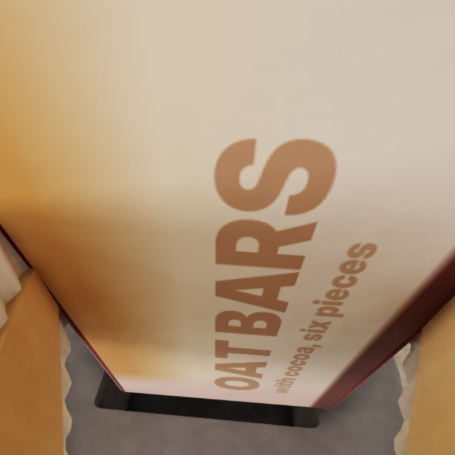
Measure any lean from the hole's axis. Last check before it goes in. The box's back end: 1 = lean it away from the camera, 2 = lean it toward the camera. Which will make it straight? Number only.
1
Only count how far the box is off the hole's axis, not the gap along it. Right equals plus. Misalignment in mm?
5 mm
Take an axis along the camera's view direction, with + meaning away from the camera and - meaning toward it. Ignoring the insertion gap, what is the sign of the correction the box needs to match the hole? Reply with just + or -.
-
